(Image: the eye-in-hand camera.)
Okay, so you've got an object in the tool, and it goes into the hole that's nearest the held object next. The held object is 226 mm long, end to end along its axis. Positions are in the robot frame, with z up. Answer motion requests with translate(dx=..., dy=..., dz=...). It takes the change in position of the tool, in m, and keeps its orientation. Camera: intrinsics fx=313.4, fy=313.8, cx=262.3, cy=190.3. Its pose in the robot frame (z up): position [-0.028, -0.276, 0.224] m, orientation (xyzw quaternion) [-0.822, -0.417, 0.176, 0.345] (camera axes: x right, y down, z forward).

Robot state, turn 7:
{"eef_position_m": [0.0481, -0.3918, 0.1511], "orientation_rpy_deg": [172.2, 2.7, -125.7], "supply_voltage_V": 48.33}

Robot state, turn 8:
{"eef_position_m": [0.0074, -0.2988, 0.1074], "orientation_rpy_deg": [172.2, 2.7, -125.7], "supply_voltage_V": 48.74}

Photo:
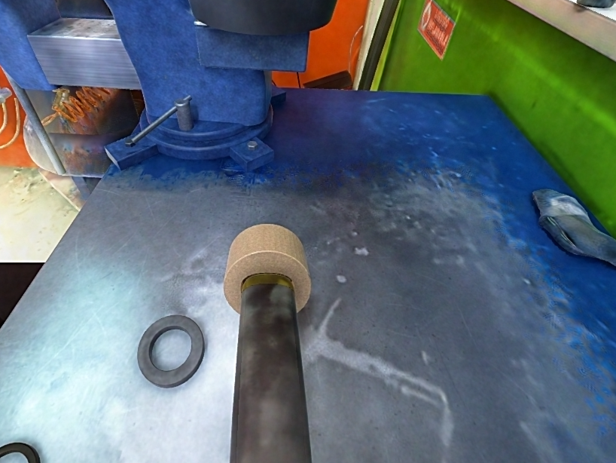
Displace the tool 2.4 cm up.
translate(dx=0.0000, dy=0.0000, dz=0.0240)

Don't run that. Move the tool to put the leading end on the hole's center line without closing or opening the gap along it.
translate(dx=0.0007, dy=-0.0008, dz=-0.0024)

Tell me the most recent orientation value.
[172.2, 2.7, -125.7]
